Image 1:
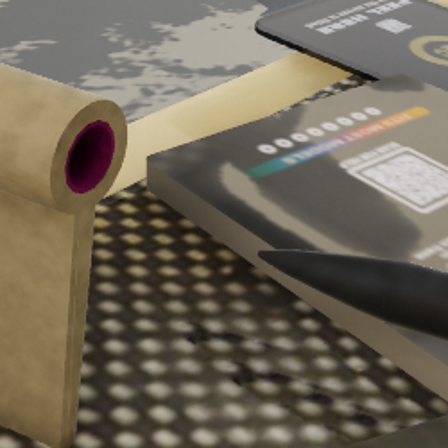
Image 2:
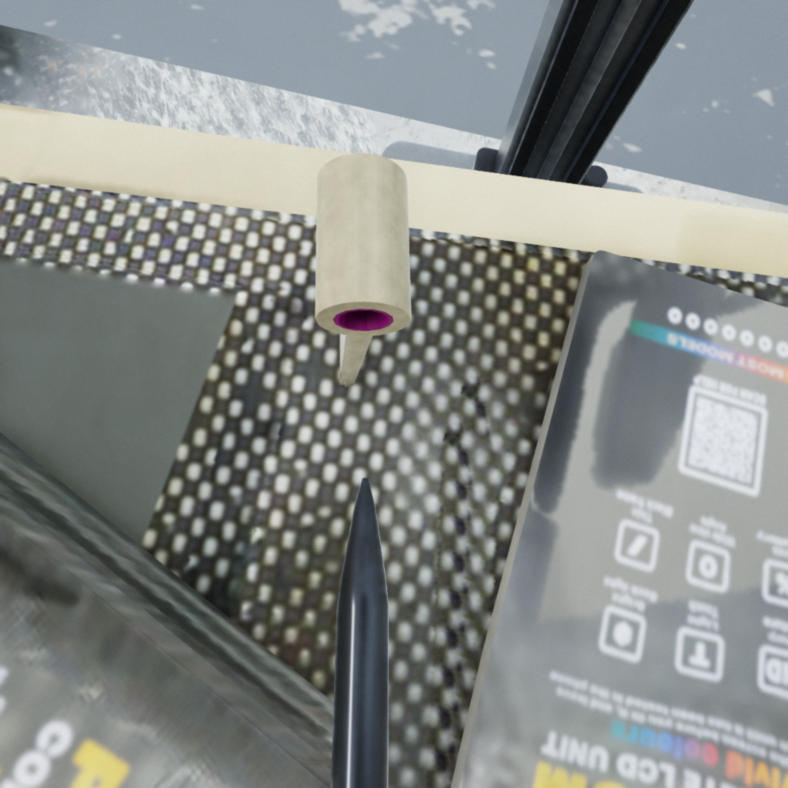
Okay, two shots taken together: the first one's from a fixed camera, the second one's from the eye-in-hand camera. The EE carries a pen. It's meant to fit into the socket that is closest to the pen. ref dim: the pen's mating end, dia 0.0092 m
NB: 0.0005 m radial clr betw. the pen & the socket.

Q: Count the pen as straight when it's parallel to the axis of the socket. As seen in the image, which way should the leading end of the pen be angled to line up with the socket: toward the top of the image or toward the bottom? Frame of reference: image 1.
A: top

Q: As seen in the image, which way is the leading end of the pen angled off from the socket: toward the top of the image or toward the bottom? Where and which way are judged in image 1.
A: bottom

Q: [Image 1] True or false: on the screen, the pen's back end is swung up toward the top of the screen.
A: True

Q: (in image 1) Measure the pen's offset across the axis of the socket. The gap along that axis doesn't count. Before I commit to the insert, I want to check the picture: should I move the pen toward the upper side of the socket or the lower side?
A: Move it toward the upper side in the picture.

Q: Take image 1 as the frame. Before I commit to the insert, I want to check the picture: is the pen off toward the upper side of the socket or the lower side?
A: It's off toward the lower side in the picture.

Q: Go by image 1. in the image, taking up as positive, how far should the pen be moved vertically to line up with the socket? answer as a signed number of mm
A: +5 mm

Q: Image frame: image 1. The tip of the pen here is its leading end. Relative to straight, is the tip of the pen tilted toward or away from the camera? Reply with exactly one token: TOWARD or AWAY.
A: AWAY

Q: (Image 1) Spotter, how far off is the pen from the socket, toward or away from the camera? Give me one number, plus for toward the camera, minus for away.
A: -4 mm
